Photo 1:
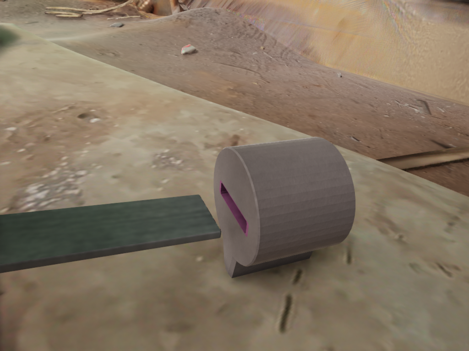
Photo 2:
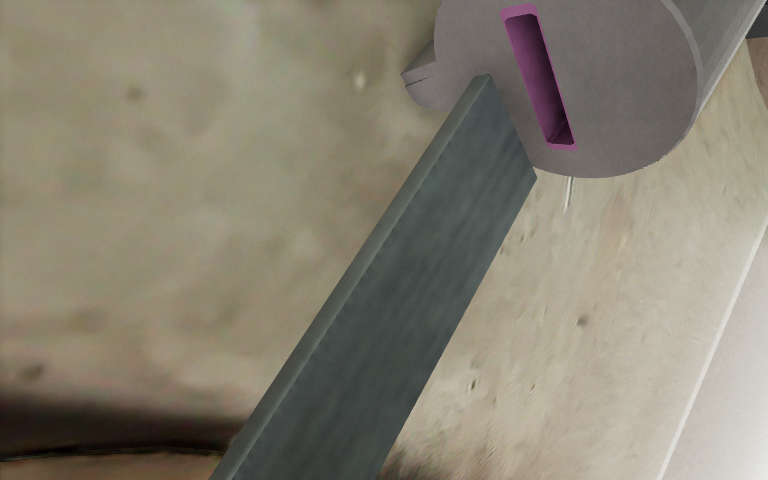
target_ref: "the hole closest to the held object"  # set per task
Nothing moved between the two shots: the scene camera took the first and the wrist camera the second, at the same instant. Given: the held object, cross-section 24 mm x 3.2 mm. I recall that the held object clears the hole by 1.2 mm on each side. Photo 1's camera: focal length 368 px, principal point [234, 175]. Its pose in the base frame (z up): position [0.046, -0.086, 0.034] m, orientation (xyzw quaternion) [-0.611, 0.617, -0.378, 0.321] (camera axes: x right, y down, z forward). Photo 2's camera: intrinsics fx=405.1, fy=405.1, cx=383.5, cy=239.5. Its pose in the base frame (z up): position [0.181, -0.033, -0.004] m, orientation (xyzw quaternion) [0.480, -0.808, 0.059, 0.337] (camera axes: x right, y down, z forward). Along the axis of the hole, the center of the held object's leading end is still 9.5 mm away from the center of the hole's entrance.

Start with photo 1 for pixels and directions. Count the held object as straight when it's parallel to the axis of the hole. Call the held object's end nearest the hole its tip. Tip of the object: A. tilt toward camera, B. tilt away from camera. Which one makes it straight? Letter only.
A

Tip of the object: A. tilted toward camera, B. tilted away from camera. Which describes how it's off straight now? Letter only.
B

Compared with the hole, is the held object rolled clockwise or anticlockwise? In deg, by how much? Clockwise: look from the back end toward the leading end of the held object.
anticlockwise, 1 degree

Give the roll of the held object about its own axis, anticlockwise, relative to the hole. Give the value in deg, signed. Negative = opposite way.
+1

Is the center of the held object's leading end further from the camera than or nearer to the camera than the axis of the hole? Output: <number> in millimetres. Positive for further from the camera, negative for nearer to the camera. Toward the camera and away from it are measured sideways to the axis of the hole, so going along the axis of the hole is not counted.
0.0

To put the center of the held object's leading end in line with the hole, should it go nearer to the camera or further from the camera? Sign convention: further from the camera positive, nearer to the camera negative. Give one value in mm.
0.0

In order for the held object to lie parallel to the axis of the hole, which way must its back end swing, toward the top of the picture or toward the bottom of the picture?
down

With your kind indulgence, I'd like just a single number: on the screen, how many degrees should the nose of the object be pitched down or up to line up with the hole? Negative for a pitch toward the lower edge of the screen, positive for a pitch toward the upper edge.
+3°
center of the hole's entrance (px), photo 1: [232, 206]
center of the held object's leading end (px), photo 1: [209, 214]
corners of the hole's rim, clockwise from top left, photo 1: [221, 181], [247, 222], [245, 234], [220, 193]
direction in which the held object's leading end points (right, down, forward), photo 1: [0.90, -0.08, 0.42]
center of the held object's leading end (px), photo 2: [509, 130]
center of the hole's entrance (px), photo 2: [542, 87]
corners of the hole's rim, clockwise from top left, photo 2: [503, 18], [535, 12], [575, 145], [547, 143]
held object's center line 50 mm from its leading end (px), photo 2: [349, 400]
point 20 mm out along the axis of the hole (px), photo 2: [479, 172]
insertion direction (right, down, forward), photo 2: [0.60, -0.77, 0.24]
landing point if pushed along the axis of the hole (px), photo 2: [537, 92]
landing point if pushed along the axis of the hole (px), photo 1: [233, 210]
